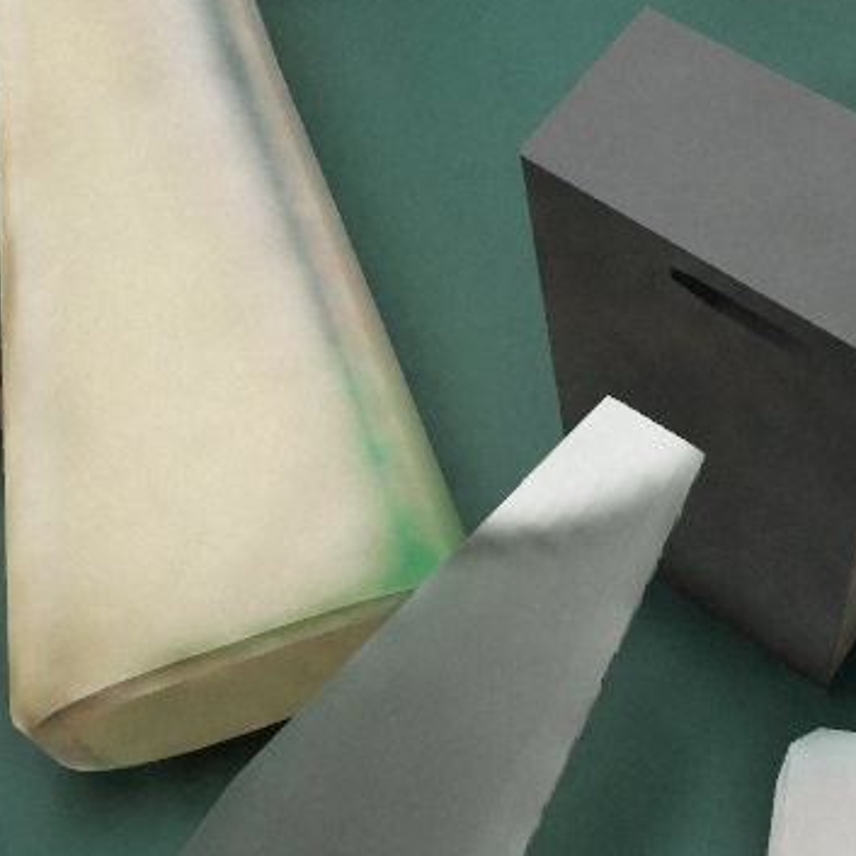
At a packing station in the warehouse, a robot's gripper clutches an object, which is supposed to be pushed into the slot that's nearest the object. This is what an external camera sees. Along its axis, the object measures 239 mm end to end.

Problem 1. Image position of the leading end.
(656, 425)
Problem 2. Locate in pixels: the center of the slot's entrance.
(739, 313)
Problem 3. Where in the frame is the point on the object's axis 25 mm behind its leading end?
(453, 748)
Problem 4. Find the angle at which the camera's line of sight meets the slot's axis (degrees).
65°
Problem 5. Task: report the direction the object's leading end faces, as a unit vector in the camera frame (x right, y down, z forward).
[0.53, -0.74, 0.42]
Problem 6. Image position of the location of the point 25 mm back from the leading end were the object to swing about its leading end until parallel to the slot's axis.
(430, 728)
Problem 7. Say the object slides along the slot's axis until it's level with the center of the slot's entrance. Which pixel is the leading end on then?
(739, 314)
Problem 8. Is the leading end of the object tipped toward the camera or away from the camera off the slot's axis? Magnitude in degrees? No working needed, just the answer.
Toward, 2°
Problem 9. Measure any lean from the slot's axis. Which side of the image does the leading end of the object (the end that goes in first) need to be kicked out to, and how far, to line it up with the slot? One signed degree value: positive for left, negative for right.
-4°
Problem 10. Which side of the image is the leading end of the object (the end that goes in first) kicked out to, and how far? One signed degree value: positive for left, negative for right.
4°
